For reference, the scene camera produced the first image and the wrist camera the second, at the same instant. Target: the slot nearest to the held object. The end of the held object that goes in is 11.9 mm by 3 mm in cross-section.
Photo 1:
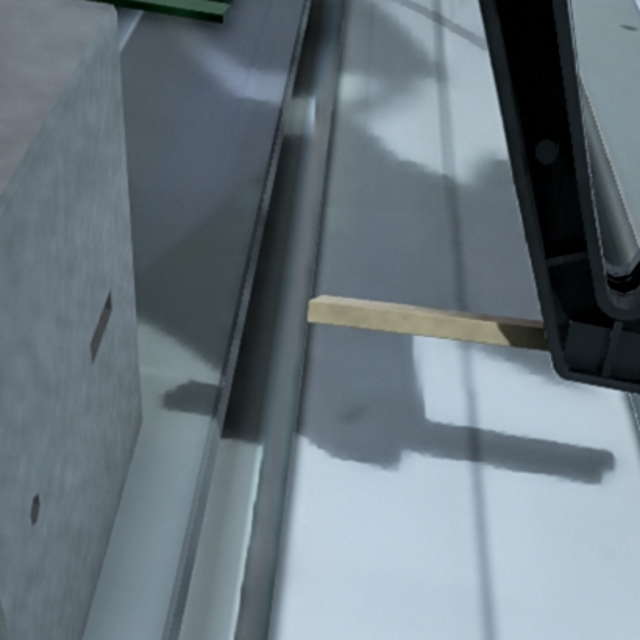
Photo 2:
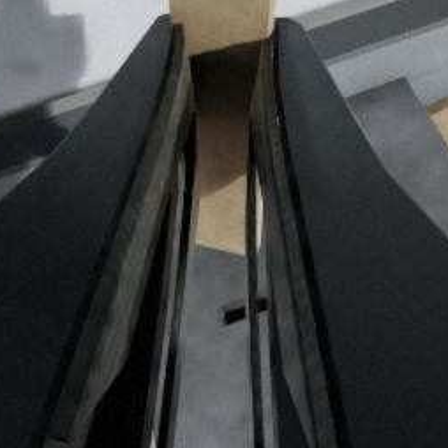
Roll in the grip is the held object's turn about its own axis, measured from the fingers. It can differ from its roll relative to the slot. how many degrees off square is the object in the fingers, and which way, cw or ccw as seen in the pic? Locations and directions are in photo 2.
14° cw
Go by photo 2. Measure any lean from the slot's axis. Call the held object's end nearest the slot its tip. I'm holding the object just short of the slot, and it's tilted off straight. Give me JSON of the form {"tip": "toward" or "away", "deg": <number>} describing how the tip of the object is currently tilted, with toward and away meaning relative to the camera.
{"tip": "away", "deg": 8}
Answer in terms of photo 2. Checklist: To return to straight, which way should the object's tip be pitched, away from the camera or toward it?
The tip should be pitched 8° toward the camera.
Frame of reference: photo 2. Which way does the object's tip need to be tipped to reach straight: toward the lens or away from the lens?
Toward the lens, by 8°.
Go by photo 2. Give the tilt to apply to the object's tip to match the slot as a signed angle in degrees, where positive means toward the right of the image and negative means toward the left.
+10°
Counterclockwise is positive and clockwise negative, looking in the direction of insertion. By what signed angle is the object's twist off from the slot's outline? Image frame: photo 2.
-31°
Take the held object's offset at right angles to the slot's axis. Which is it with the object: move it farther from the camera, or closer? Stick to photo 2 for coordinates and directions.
Move it farther from the camera, 6 mm.
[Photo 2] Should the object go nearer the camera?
No
